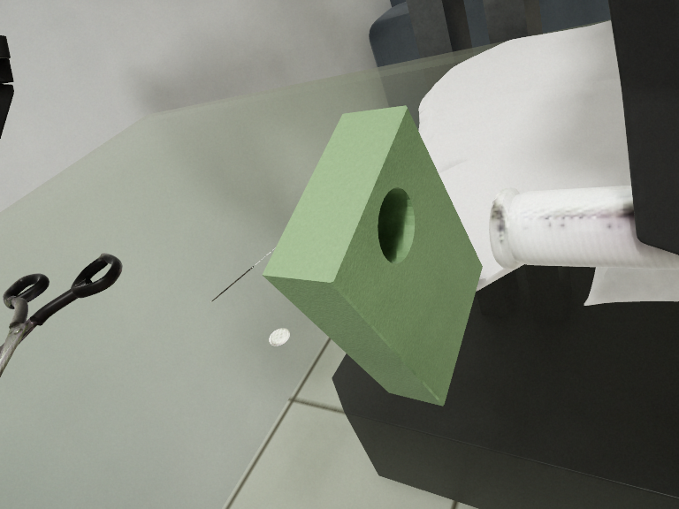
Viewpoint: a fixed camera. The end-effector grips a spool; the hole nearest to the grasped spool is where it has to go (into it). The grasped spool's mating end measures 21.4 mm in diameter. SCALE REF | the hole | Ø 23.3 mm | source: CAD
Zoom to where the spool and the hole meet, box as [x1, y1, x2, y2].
[309, 30, 679, 400]
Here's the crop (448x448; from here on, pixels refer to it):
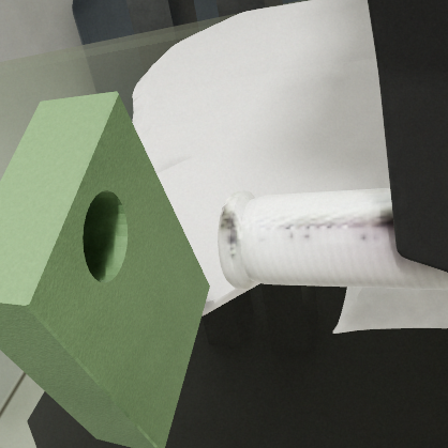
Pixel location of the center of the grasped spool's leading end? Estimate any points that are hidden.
(234, 240)
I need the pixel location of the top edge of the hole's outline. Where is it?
(108, 190)
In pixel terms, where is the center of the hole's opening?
(106, 236)
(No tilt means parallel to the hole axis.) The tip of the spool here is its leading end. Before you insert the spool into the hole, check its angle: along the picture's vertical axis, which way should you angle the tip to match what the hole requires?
Up
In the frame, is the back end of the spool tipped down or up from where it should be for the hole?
up
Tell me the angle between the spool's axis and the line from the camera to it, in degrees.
71°
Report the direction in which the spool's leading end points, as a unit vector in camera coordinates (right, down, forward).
[-0.79, -0.01, 0.61]
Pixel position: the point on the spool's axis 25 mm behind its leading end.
(360, 237)
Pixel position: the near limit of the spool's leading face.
(216, 240)
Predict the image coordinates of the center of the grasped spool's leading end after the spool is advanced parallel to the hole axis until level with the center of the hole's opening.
(105, 237)
